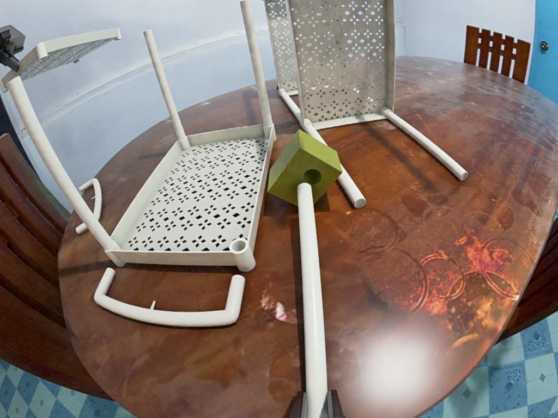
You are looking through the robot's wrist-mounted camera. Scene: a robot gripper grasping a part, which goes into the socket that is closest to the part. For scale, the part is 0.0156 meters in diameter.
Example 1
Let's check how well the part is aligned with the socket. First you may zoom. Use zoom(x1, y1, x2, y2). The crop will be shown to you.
zoom(250, 140, 350, 240)
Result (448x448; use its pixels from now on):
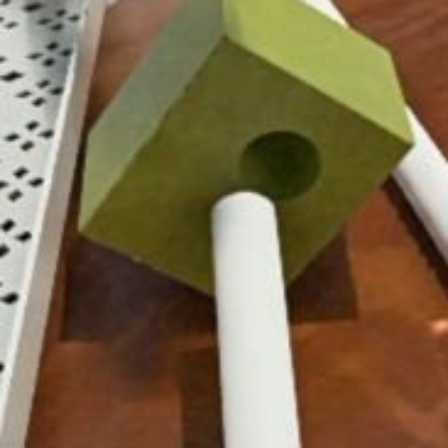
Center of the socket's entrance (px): (279, 166)
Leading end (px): (242, 214)
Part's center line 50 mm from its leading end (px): (256, 377)
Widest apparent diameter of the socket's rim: 85 px
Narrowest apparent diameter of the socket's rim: 69 px
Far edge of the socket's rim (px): (282, 199)
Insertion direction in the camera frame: [0.03, -0.67, 0.74]
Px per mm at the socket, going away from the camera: 3.3
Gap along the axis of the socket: 6.7 mm
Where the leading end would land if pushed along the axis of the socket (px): (241, 198)
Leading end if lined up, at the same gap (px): (281, 182)

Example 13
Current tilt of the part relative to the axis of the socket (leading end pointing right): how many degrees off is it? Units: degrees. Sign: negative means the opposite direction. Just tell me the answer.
0

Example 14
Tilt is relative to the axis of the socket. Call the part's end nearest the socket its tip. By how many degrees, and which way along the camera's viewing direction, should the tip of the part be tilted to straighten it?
9° away from the camera

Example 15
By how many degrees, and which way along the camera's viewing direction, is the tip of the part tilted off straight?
9° toward the camera

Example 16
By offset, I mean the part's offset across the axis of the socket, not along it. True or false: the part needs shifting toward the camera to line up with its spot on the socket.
True
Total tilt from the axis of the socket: 9 degrees
